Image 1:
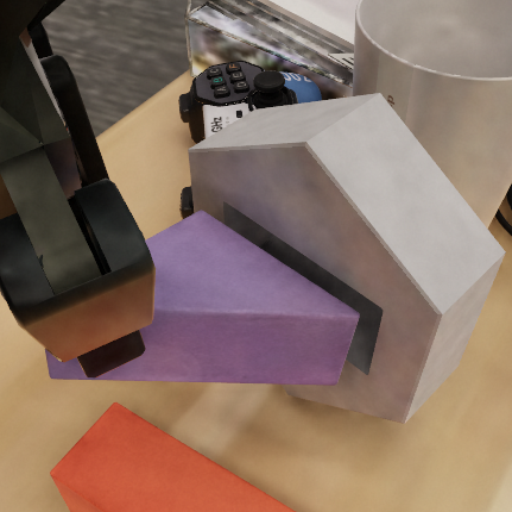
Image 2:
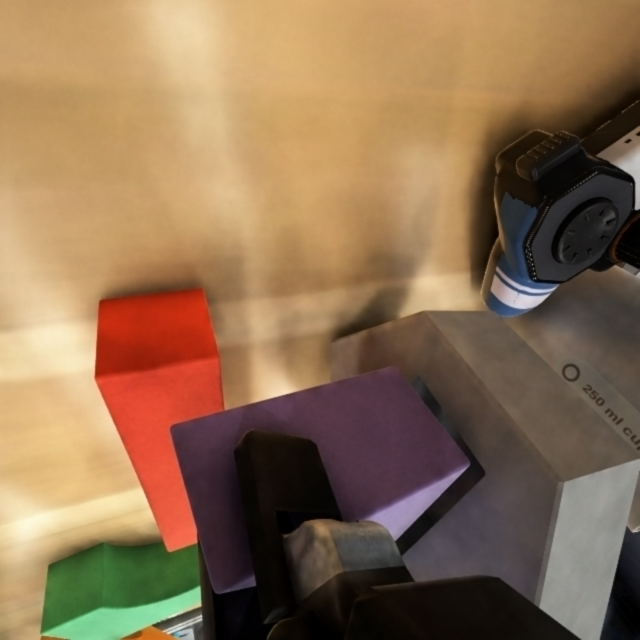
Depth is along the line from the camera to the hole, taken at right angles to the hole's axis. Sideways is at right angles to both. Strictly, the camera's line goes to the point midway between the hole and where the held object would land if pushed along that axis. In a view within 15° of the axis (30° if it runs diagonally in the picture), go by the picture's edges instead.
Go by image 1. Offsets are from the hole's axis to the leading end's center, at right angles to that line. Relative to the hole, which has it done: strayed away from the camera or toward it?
away
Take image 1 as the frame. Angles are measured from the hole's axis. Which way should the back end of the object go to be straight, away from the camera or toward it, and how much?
Away from the camera, 9 degrees.
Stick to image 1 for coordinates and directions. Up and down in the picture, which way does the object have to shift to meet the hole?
Down
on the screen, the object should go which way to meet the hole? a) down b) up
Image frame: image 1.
a
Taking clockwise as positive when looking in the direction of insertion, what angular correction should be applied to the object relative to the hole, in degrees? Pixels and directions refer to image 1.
-2°
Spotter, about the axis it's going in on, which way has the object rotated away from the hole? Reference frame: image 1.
Clockwise
